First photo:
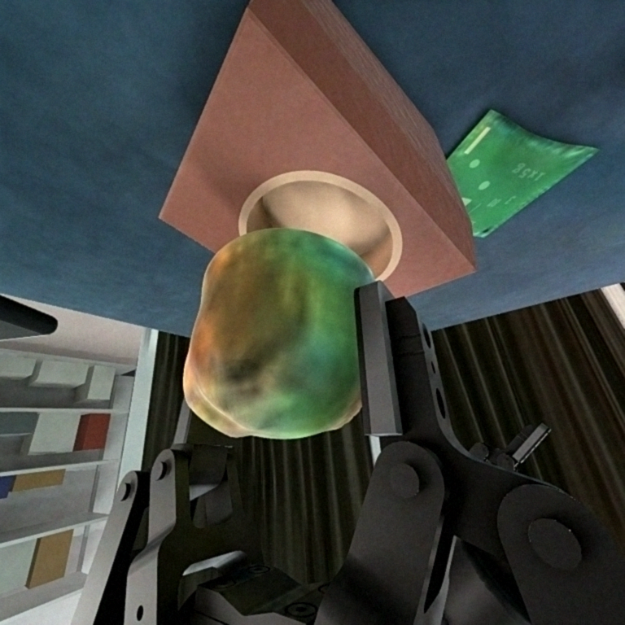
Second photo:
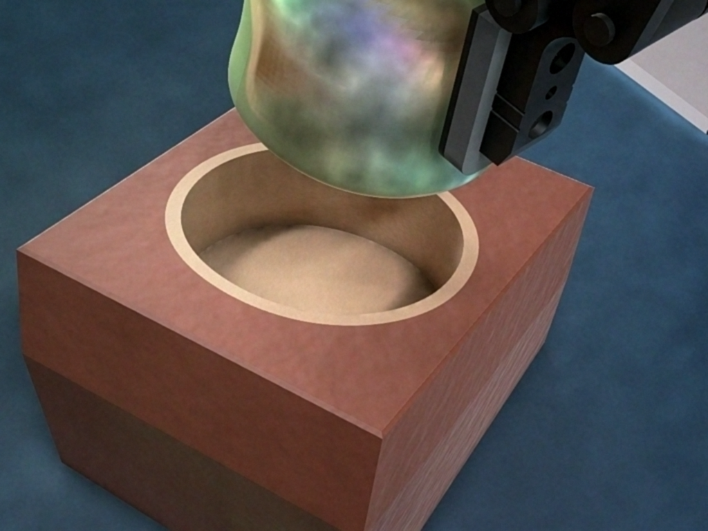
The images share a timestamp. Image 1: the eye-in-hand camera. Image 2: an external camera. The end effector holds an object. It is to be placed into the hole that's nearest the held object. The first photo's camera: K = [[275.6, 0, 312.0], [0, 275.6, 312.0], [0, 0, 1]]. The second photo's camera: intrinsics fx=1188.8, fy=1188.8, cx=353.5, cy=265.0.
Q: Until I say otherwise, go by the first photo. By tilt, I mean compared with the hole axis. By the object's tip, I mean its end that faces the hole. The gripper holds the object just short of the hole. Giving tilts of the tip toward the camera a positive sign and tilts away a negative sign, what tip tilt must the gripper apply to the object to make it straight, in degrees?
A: +4°
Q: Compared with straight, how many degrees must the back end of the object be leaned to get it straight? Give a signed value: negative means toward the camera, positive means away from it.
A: +4°
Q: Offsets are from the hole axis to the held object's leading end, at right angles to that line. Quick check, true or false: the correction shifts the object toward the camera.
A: False
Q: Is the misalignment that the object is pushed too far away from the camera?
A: No
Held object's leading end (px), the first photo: x=292, y=290
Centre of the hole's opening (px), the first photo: x=317, y=249
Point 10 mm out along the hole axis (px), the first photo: x=312, y=266
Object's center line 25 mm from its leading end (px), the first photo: x=283, y=351
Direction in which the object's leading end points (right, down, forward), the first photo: [0.06, -0.83, 0.55]
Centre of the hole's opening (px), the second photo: x=323, y=223
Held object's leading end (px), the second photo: x=367, y=108
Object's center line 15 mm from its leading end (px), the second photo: x=381, y=53
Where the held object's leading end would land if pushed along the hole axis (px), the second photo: x=350, y=215
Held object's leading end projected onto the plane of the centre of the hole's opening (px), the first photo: x=308, y=236
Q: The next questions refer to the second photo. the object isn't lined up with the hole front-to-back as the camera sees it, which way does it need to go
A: forward, toward the camera
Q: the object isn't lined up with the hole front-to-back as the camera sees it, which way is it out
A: back, away from the camera
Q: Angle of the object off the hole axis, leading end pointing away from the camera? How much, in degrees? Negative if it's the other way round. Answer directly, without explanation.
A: +8
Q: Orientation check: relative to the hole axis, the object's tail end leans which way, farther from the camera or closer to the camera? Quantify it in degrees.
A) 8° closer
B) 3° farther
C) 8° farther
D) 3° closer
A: A
